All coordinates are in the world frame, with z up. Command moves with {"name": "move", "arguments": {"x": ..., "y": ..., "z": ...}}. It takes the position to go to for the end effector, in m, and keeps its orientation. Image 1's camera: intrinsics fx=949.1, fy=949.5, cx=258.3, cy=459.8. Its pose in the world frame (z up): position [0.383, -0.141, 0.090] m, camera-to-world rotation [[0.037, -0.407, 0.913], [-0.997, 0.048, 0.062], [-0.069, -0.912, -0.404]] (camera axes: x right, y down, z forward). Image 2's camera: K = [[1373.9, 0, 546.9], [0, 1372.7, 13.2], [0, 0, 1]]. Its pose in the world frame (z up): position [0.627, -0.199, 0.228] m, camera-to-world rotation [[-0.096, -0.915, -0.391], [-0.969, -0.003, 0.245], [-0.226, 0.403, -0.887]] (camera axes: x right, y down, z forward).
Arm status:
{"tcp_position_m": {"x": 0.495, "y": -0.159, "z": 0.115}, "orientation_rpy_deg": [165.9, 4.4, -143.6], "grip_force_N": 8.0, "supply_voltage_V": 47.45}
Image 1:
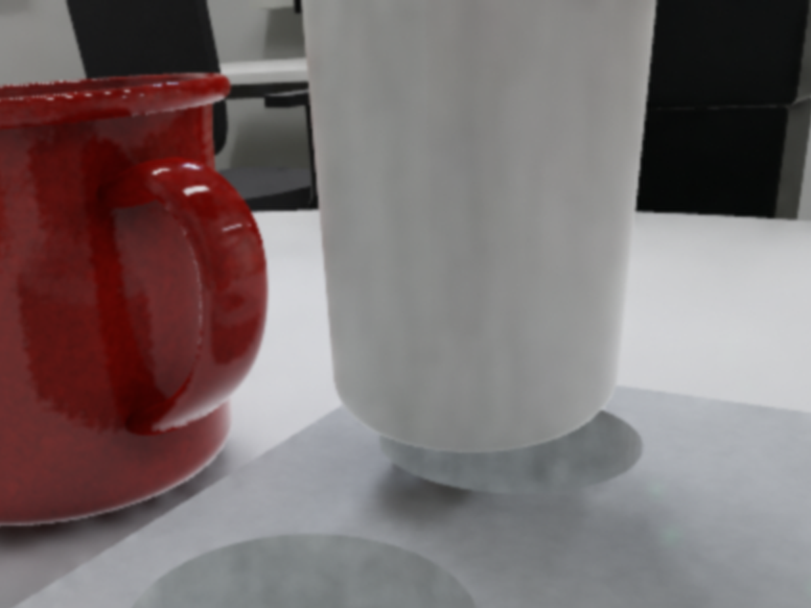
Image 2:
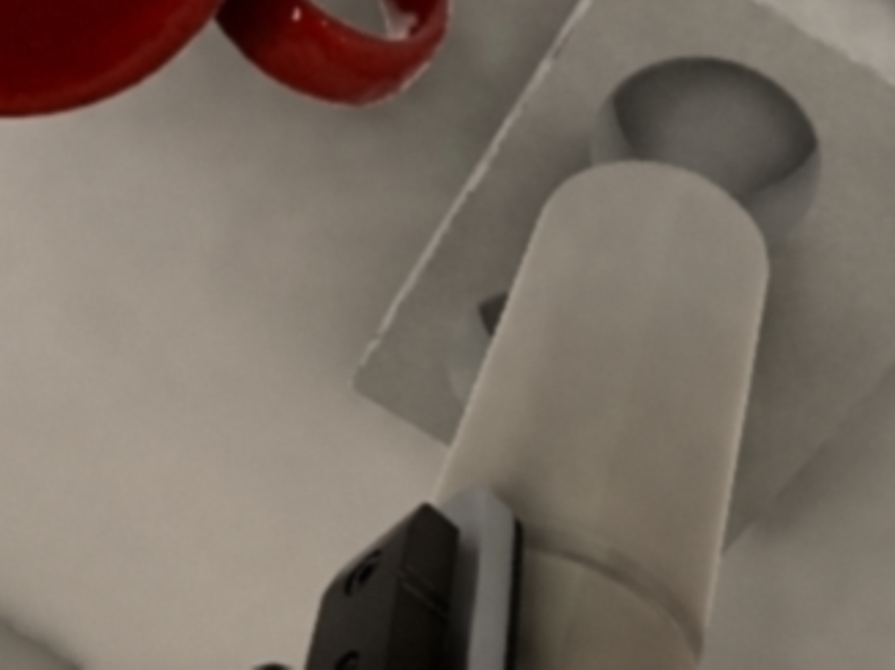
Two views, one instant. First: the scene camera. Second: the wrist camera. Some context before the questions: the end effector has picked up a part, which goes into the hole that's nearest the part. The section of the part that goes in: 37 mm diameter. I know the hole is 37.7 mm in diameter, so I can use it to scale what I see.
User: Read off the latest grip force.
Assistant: 8.0 N
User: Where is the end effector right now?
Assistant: {"x": 0.495, "y": -0.159, "z": 0.115}
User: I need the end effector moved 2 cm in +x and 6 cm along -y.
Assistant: {"name": "move", "arguments": {"x": 0.515, "y": -0.219, "z": 0.115}}
